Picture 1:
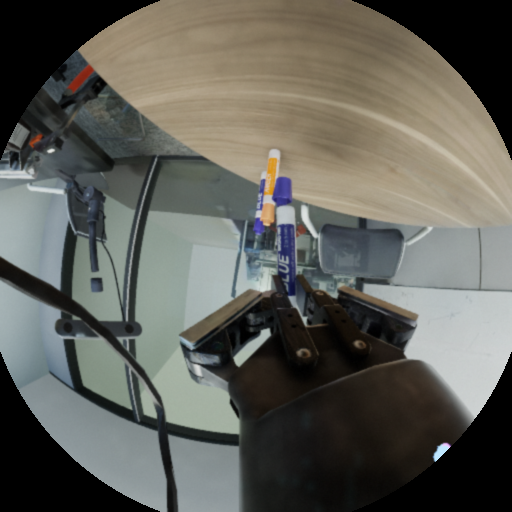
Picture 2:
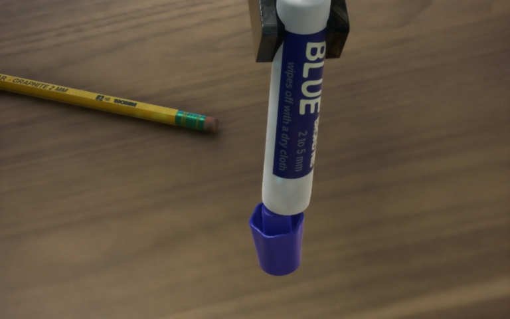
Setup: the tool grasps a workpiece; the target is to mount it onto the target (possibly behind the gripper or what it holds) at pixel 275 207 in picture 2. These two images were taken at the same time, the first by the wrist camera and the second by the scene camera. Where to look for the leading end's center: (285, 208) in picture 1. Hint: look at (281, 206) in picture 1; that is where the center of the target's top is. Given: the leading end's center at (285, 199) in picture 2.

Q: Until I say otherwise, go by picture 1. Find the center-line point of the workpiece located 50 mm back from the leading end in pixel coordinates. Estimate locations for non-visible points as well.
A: (287, 261)
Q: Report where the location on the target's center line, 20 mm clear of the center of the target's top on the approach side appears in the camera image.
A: (279, 226)
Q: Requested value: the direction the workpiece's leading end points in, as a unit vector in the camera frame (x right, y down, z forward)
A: [0.00, -0.99, 0.13]
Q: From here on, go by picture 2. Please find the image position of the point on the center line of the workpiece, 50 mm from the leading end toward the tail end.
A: (295, 89)
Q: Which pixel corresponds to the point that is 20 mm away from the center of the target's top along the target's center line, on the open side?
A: (272, 167)
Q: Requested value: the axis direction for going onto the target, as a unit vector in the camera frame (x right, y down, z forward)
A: [0.06, 0.70, 0.71]
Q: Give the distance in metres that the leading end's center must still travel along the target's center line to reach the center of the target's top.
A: 0.002 m
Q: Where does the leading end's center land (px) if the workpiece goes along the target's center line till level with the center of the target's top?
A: (286, 203)
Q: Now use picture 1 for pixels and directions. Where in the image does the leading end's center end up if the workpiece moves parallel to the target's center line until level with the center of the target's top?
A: (285, 206)
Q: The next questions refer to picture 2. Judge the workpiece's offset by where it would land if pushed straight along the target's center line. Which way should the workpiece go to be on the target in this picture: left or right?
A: left
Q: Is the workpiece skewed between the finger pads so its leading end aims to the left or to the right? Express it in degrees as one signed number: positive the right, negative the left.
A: 0
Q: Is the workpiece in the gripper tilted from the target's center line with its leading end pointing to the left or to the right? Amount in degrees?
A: left, 7°
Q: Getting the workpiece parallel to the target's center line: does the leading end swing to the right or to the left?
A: right
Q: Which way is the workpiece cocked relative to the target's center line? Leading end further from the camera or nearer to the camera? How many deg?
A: nearer, 4°
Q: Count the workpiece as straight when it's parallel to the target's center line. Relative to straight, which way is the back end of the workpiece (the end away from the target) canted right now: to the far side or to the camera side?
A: Far side
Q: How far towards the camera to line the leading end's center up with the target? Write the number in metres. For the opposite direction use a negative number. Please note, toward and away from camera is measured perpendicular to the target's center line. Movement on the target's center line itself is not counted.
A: 0.001
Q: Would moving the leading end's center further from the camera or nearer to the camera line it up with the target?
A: nearer
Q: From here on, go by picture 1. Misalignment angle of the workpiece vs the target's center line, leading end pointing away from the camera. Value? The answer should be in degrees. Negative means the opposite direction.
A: 2
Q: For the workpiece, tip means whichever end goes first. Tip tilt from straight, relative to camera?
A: 2° away from the camera.
